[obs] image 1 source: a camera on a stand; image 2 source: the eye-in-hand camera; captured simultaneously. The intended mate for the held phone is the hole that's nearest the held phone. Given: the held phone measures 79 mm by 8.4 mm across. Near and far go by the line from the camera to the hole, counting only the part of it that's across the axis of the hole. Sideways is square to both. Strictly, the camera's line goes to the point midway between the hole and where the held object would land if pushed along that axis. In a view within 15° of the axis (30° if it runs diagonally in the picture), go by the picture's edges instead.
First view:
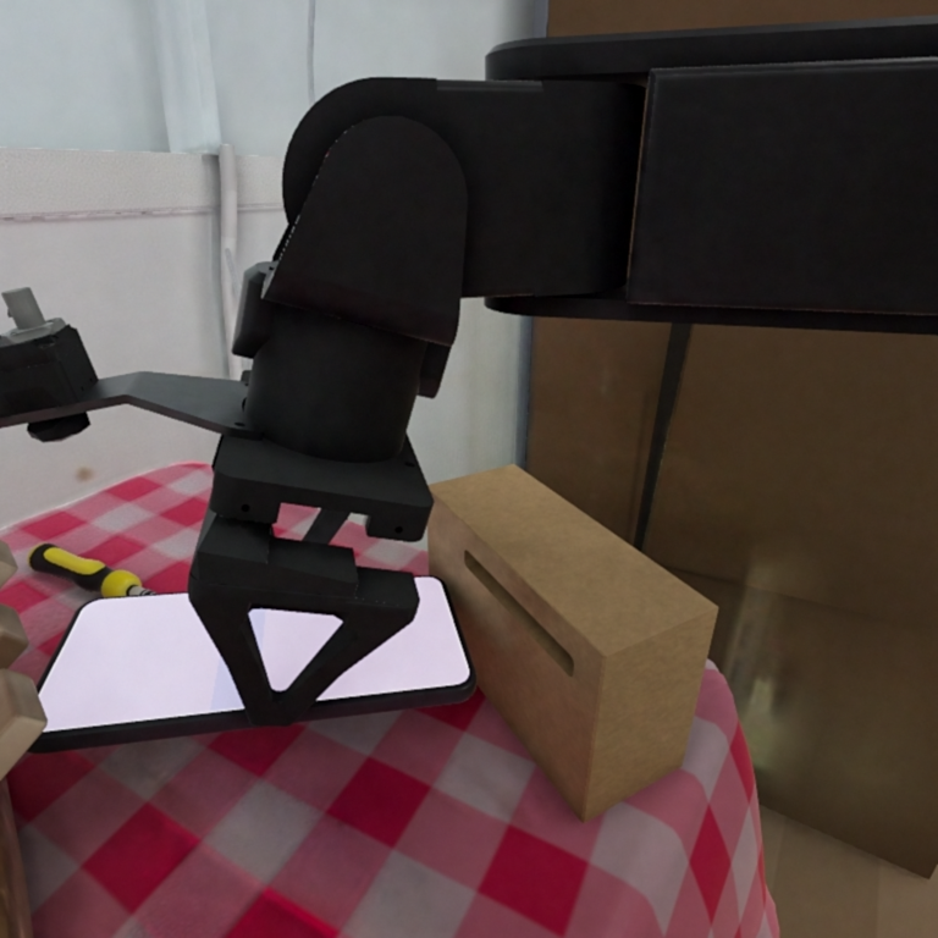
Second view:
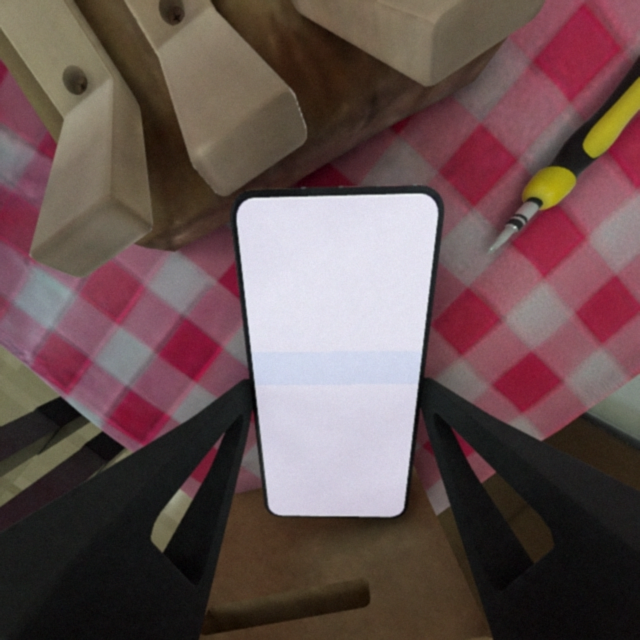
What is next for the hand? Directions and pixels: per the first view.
Tilt the held phone's rear end 14 deg down in the image and 8 deg closer to the camera, pivoting on its leading end. Move the held phone 2.1 mm up in the image and 41.1 mm closer to the camera. Then guide it straight in.
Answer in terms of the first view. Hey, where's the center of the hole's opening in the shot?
[512, 605]
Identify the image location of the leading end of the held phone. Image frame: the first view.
[460, 629]
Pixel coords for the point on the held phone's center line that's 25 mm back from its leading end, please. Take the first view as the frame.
[405, 634]
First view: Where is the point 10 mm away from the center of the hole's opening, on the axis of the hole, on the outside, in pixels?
[490, 613]
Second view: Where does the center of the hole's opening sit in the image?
[284, 606]
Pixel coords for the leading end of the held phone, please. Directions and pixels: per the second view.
[335, 512]
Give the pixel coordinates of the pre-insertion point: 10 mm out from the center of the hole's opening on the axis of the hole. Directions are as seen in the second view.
[277, 590]
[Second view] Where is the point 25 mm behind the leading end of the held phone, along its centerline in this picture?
[335, 478]
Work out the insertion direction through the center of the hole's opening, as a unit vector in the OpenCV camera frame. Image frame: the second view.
[0.28, 0.94, 0.19]
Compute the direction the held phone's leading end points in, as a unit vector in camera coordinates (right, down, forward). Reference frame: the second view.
[0.02, 0.96, 0.28]
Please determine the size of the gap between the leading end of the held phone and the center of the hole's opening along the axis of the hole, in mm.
8.6
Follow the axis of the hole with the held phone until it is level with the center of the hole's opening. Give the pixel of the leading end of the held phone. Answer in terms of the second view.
[339, 523]
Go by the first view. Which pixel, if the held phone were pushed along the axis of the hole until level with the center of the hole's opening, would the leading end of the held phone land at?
[476, 623]
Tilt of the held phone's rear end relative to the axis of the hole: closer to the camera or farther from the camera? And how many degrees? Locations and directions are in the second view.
11 deg closer
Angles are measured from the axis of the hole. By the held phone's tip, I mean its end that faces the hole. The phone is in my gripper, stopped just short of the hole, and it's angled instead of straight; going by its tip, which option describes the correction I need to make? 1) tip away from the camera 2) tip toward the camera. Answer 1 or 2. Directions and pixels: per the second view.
2
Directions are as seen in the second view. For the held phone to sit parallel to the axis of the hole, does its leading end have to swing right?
Yes
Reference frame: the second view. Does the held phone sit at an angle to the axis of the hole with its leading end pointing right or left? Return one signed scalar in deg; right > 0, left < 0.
-12
